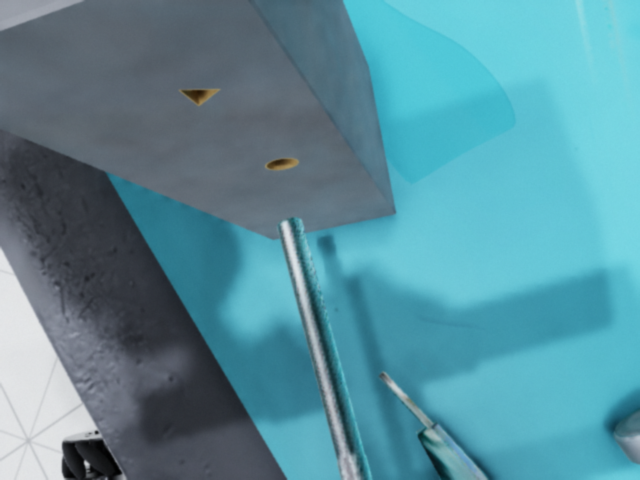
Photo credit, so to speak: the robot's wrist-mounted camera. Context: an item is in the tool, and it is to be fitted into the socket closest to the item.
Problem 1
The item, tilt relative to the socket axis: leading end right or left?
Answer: Left

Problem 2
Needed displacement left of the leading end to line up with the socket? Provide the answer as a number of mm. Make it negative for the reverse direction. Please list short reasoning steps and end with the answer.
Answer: Leading end at (288, 220), socket at (282, 164)
Gap along the axis ≈ 10.9 mm
Pushed straight in, it lands at (281, 170)
Its miss has a component of 1.6 px left
Scale that way ≈ 4.92 px/mm
Offset = 1.6 / 4.92 = 0.3 mm
So: -0.3

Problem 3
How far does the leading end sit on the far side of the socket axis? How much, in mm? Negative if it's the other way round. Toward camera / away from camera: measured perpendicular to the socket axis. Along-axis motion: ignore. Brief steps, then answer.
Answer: Leading end at (288, 220), socket at (282, 164)
Gap along the axis ≈ 10.9 mm
Pushed straight in, it lands at (281, 170)
Its miss has a component of 5.7 px to the far side
Scale that way ≈ 1.65 px/mm
Offset = 5.7 / 1.65 = 3.5 mm
So: 3.5

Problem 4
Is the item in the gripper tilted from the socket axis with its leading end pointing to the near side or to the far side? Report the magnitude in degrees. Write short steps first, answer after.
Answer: If it were straight, the item would be seen about 76° from end-on
It's seen about 75° from end-on
Its rear end leans 76 - 75 = 1° to the near side, so its leading end points to the far side
So: Far side, 1°

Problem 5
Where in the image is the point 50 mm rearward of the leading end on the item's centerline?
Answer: (355, 476)

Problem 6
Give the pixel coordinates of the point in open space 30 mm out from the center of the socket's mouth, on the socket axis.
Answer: (303, 313)

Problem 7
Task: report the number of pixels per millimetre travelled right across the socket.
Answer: 5.0
